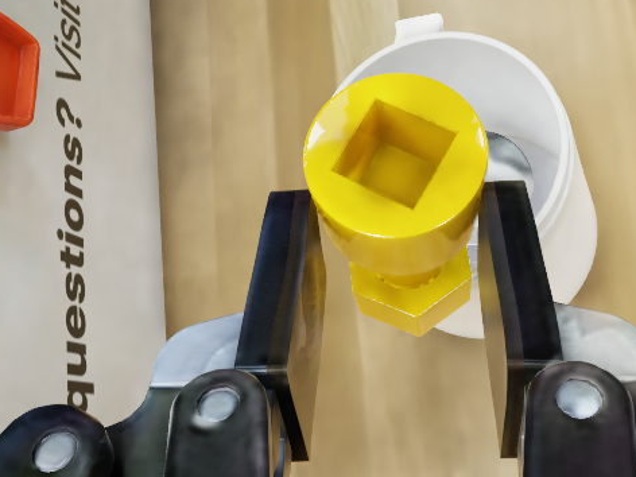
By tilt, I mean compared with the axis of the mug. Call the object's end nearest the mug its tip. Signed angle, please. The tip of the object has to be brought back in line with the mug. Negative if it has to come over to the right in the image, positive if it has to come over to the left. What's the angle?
-10.9°
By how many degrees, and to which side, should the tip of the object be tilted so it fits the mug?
10.9° to the right
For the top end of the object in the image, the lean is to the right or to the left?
right
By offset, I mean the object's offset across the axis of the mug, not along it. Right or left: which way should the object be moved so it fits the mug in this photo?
right
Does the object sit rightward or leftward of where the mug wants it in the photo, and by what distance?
Leftward, 6 mm
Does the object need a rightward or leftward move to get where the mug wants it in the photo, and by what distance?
Rightward, 6 mm
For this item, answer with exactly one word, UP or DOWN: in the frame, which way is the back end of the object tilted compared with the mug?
UP
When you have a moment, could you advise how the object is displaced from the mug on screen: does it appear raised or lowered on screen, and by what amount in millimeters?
Lowered, 32 mm
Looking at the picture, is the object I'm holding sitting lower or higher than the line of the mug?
lower
